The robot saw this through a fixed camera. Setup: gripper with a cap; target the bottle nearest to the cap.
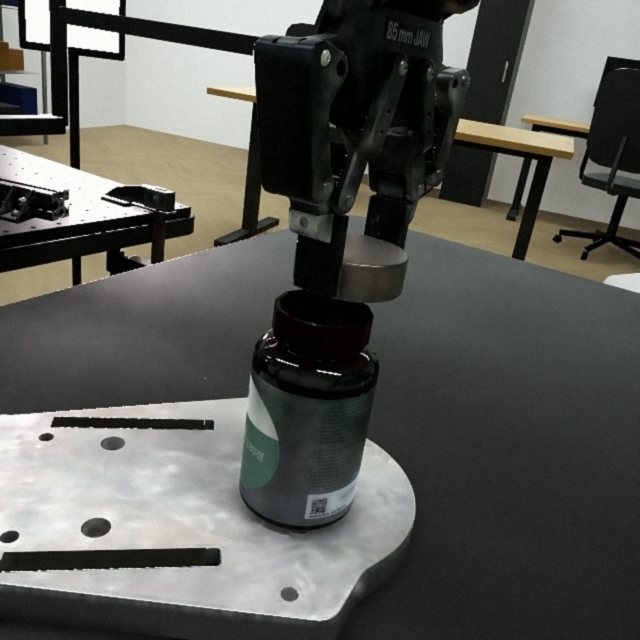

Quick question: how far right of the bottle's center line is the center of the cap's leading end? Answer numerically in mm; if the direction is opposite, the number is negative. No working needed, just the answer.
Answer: 9.2

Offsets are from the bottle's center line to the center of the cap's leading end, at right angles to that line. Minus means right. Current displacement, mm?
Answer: -9.2 mm

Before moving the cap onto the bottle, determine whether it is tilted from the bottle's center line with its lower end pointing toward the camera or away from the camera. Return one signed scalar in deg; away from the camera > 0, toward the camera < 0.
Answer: -1

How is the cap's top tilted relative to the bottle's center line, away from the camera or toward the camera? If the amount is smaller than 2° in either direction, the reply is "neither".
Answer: neither

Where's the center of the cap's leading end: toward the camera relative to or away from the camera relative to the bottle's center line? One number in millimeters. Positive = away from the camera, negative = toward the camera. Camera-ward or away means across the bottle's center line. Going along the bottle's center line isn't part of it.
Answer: 11.2

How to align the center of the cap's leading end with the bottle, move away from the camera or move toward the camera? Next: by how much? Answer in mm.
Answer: Toward, 11.2 mm
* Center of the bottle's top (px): (324, 307)
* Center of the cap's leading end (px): (347, 282)
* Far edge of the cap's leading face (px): (349, 265)
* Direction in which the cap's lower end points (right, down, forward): [-0.13, 0.91, 0.38]
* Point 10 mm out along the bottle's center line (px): (327, 287)
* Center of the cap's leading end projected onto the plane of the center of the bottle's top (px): (344, 301)
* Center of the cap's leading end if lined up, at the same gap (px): (327, 286)
